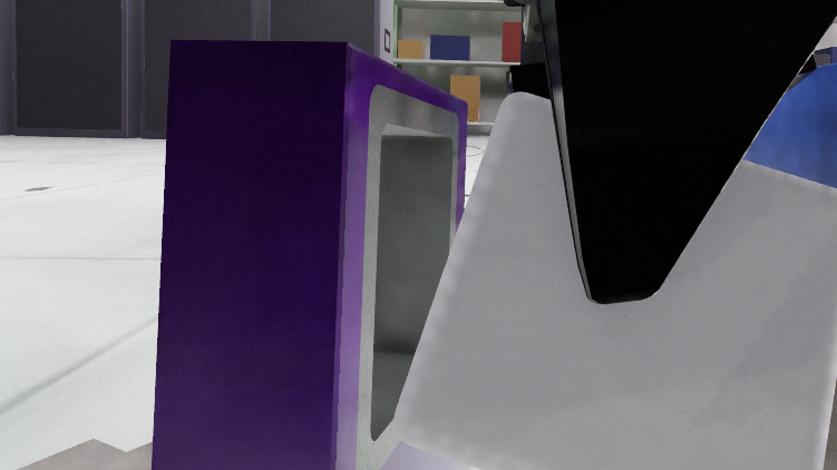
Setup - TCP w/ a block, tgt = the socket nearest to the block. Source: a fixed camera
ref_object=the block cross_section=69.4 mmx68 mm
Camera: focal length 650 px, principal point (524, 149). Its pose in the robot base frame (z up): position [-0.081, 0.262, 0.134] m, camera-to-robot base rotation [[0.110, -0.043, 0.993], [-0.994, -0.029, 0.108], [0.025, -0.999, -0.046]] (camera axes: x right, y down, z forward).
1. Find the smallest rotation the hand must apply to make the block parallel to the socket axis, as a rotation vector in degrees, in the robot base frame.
[-16, 0, -4]
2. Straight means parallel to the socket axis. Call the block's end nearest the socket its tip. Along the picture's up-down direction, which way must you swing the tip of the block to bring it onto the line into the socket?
Downward
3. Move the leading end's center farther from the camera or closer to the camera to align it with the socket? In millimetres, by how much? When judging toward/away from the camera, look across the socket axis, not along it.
23.9 mm farther
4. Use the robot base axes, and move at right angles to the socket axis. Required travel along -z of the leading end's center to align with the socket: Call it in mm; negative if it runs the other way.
4.3
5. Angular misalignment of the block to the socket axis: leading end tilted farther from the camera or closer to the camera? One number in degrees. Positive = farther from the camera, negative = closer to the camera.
-7
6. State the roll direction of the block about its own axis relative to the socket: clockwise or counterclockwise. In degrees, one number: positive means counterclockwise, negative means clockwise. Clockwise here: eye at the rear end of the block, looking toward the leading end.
-17
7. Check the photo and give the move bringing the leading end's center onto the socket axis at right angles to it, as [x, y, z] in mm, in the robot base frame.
[23.5, 0.0, -4.3]
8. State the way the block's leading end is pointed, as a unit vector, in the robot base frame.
[-0.06, 0.96, 0.27]
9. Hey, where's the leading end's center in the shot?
(457, 267)
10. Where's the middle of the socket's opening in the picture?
(420, 260)
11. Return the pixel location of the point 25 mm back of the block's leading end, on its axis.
(560, 300)
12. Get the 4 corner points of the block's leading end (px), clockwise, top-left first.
(505, 86), (497, 173), (422, 400), (385, 433)
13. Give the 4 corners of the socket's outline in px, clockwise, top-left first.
(381, 122), (453, 137), (445, 353), (369, 448)
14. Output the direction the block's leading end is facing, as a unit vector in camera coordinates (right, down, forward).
[-0.95, -0.30, 0.03]
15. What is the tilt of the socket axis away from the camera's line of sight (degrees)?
75
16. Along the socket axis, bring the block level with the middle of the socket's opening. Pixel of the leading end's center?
(393, 263)
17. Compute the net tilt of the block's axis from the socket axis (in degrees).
16
